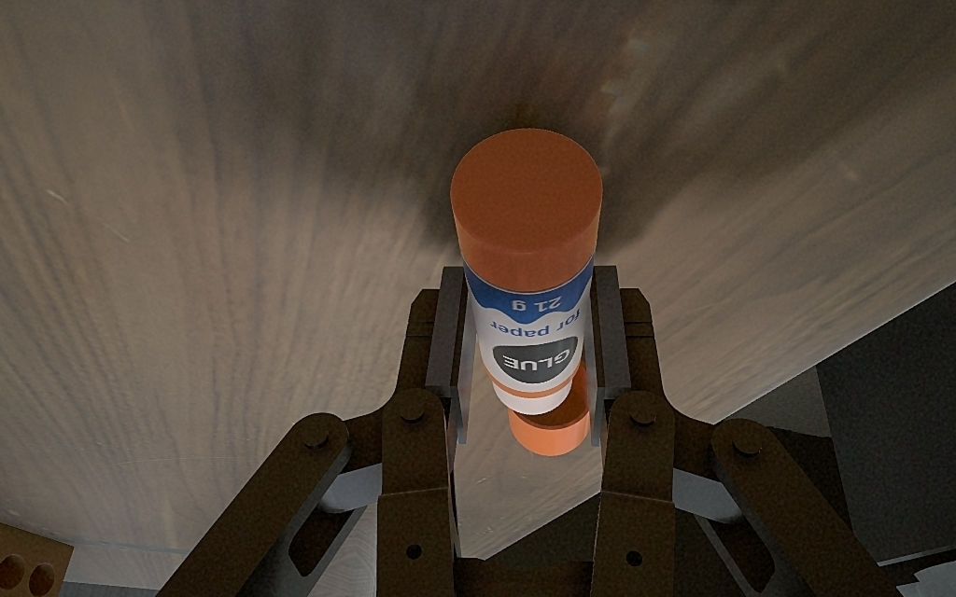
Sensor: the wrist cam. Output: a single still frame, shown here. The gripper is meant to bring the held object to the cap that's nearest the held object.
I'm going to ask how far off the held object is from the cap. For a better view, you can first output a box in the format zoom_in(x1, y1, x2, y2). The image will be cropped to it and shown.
zoom_in(420, 200, 710, 490)
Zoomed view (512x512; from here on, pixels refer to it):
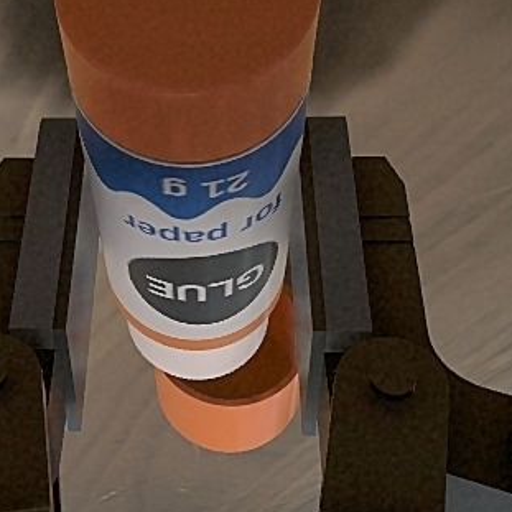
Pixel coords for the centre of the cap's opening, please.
[229, 331]
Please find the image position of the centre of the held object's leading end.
[197, 311]
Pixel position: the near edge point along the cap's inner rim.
[230, 399]
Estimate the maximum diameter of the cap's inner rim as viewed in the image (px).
144 px
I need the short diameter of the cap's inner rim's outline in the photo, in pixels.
129 px
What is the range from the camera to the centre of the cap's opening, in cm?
22.3 cm
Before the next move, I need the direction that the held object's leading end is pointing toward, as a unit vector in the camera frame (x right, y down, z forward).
[0.08, 0.45, 0.89]
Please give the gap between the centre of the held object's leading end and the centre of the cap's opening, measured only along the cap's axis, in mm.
4.2 mm
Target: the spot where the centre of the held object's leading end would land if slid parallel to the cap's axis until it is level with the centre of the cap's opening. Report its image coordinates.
[197, 321]
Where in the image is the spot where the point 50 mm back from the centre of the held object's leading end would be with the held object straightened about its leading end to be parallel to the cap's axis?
[193, 158]
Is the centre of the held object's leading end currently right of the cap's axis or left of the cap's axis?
left
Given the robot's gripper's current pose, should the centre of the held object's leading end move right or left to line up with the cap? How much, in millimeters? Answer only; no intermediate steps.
right, 5.6 mm
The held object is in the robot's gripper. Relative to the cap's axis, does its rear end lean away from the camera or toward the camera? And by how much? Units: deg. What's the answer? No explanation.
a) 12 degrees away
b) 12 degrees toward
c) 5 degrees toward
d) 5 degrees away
c
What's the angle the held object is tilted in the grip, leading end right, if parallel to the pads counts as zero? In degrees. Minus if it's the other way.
0
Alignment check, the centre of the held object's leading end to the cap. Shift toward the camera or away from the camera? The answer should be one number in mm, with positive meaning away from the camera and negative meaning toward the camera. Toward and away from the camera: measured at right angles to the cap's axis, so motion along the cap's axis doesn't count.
-1.9
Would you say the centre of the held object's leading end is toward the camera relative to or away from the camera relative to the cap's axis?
away
